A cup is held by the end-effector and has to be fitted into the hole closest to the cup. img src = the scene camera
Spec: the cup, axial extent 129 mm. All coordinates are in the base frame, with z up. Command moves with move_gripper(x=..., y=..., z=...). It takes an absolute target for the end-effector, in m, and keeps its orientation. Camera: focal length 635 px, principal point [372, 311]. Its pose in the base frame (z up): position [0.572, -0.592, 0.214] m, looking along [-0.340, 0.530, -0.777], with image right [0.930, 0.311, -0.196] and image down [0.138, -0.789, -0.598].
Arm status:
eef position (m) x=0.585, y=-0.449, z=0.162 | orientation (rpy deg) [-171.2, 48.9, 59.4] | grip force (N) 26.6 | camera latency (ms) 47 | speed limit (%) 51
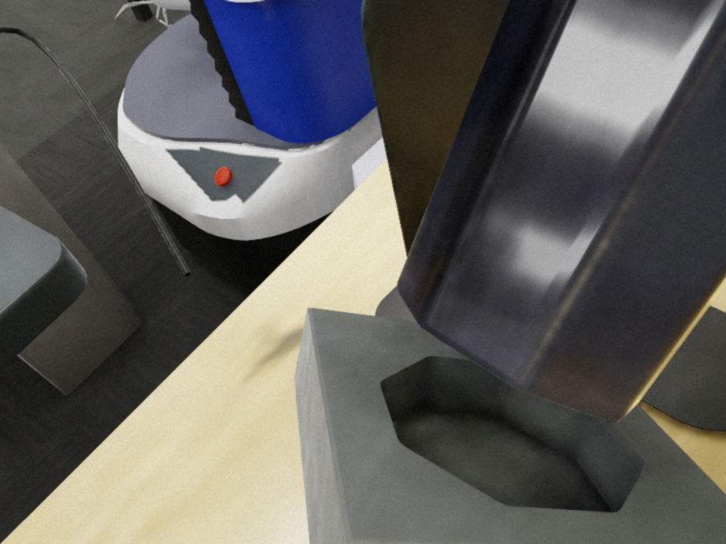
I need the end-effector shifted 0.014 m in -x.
move_gripper(x=0.571, y=-0.449, z=0.162)
